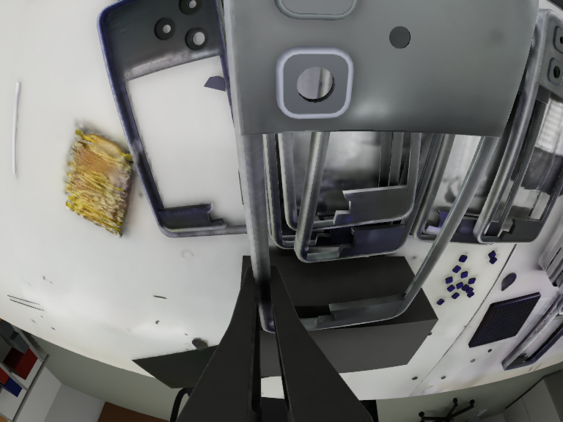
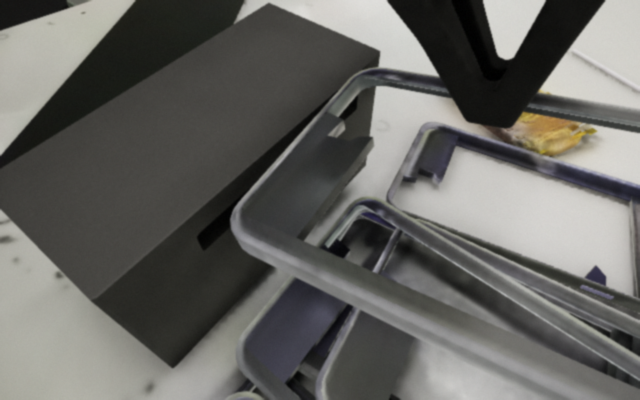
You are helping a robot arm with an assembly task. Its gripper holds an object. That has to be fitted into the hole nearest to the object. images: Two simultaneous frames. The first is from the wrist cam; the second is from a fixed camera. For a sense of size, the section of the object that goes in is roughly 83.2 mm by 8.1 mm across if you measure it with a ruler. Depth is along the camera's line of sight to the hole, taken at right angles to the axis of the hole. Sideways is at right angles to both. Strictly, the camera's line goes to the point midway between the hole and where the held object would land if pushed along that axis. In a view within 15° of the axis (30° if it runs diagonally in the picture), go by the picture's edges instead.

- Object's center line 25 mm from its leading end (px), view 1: x=341, y=301
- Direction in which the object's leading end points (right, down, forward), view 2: [-0.82, -0.30, 0.49]

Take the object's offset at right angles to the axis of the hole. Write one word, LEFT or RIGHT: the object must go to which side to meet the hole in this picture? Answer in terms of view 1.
LEFT

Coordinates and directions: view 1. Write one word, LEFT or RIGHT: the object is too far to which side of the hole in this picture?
RIGHT
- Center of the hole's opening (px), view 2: x=289, y=162
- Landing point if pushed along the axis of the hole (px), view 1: x=332, y=327
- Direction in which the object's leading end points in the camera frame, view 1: [0.01, 0.72, 0.69]
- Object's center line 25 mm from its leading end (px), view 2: x=368, y=160
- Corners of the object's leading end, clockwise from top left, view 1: x=270, y=321, x=390, y=307, x=394, y=318, x=271, y=334
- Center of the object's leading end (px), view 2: x=302, y=141

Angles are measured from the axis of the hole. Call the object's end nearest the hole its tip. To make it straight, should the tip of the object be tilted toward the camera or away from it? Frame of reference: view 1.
The tip should be tilted 13° toward the camera.

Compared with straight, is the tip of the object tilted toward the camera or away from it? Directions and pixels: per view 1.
The tip is tilted 13° away from the camera.

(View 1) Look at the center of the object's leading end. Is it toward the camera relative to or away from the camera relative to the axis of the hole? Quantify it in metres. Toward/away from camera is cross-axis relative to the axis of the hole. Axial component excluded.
Toward, 0.012 m

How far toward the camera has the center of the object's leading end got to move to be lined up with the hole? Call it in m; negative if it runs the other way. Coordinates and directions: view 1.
-0.012
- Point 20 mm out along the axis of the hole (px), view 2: x=333, y=190
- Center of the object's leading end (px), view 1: x=334, y=322
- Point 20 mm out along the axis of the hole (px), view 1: x=338, y=289

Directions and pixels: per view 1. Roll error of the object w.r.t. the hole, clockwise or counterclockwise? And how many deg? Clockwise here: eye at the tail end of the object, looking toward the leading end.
Counterclockwise, 2°

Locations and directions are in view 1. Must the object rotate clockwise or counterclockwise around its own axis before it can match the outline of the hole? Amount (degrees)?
Clockwise, 2°
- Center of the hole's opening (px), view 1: x=332, y=311
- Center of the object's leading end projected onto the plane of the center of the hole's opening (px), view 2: x=290, y=134

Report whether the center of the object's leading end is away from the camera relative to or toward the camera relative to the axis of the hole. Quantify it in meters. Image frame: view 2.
Toward, 0.009 m

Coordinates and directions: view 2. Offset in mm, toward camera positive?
9 mm
